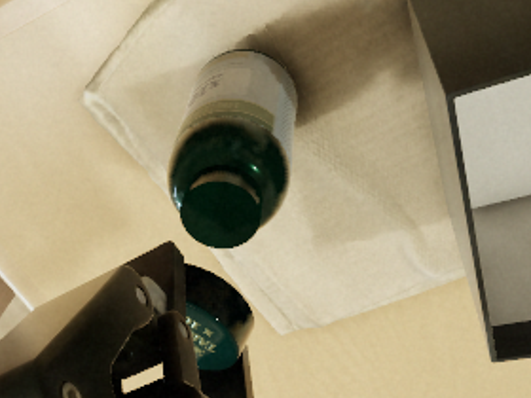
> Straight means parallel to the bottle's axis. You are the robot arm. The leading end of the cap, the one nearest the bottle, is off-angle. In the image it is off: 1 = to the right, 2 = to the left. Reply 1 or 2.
1
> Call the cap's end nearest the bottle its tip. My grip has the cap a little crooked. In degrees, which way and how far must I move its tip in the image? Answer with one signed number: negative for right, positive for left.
15.3°
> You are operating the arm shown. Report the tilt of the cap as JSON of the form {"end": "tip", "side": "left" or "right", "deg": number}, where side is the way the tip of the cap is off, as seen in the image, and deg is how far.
{"end": "tip", "side": "right", "deg": 15.3}
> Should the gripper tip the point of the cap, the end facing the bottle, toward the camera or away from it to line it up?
Away from it
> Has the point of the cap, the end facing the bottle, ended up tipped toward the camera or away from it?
Toward the camera
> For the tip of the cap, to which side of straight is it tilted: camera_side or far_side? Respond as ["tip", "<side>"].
["tip", "camera_side"]
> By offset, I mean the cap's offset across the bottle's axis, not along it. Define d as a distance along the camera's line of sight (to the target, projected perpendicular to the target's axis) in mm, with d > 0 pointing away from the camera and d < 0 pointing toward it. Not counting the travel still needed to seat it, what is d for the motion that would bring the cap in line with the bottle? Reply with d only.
-8.1
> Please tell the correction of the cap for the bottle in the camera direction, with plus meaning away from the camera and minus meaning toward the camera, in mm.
-8.1 mm
